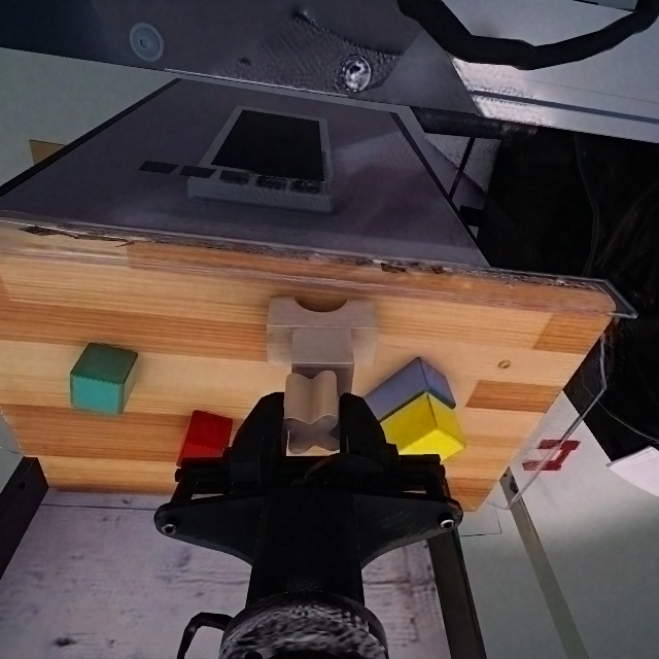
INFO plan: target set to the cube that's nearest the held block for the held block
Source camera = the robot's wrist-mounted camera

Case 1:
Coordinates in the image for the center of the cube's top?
(322, 385)
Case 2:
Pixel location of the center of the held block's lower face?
(313, 389)
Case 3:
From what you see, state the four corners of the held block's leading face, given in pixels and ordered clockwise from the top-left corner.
(284, 373), (335, 368), (340, 404), (292, 409)
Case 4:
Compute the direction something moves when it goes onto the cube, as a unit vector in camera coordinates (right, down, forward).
[-0.04, -0.62, 0.78]
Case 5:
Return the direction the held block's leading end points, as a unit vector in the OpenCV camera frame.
[-0.02, -0.59, 0.81]
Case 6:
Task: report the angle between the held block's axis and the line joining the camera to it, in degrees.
44 degrees
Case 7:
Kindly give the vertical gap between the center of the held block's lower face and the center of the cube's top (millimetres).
3.3 mm
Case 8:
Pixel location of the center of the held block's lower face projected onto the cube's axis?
(322, 390)
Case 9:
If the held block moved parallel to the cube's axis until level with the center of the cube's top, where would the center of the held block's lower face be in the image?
(313, 384)
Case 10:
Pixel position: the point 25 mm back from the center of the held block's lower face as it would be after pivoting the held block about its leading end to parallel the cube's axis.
(313, 431)
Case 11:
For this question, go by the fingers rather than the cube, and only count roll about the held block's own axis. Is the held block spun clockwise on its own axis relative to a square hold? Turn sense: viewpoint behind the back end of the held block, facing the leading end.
no
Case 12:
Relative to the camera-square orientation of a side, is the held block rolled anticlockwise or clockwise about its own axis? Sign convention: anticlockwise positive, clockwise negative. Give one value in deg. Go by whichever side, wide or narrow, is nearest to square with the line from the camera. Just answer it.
8
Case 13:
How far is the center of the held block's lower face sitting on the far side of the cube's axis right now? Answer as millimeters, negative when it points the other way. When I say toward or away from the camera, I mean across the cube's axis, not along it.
-0.3
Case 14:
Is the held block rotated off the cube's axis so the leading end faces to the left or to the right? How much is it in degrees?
right, 1 degree
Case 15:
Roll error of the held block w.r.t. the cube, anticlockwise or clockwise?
anticlockwise
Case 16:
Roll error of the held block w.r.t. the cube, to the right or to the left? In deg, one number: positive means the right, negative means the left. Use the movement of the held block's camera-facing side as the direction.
-9
